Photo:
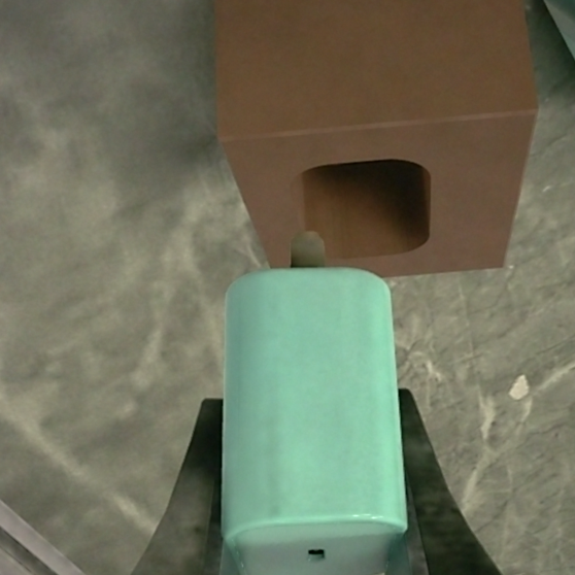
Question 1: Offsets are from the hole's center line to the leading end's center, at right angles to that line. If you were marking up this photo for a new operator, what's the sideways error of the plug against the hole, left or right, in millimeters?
Left, 12.0 mm
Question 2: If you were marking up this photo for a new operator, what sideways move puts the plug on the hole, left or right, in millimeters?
Right, 12.0 mm
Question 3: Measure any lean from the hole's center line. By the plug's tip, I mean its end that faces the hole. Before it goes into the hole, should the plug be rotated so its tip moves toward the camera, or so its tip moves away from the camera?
It should be rotated so its tip moves toward the camera.
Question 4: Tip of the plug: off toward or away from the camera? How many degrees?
Away, 7°
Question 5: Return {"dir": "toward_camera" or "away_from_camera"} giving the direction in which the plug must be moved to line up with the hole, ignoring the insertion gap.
{"dir": "away_from_camera"}
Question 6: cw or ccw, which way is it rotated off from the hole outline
cw
